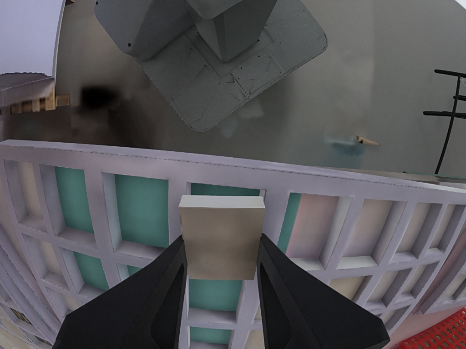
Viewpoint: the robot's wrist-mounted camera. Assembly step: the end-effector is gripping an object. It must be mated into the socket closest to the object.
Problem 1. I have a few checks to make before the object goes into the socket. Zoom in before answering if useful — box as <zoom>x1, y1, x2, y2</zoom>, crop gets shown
<zoom>140, 110, 330, 300</zoom>
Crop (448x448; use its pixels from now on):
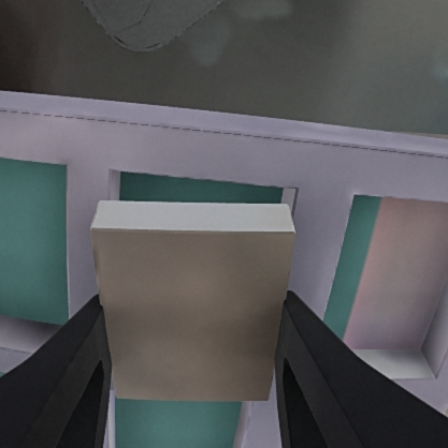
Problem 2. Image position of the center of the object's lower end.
(192, 299)
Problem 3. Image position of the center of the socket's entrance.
(191, 288)
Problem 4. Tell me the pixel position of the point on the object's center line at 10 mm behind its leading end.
(192, 331)
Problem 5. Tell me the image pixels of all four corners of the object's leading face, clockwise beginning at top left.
(98, 199), (288, 202), (265, 370), (120, 368)
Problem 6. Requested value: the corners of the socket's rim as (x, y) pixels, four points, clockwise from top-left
(110, 168), (297, 188), (258, 379), (106, 365)
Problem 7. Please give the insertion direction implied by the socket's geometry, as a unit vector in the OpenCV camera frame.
[-0.01, -0.32, 0.95]
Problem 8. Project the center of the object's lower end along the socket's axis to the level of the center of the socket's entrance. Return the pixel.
(193, 281)
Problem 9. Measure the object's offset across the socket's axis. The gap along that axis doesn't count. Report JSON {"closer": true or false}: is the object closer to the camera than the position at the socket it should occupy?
{"closer": true}
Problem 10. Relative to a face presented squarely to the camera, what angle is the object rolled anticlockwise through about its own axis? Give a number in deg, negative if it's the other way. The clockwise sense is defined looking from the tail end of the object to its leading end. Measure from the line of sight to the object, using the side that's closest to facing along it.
1
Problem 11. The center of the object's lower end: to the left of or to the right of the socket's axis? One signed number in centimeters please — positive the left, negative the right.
-0.04
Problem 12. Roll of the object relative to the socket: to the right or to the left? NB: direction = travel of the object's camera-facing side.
left
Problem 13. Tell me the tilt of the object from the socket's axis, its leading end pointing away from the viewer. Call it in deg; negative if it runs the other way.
-9
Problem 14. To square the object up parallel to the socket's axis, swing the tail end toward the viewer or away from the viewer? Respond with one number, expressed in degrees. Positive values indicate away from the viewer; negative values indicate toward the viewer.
-9
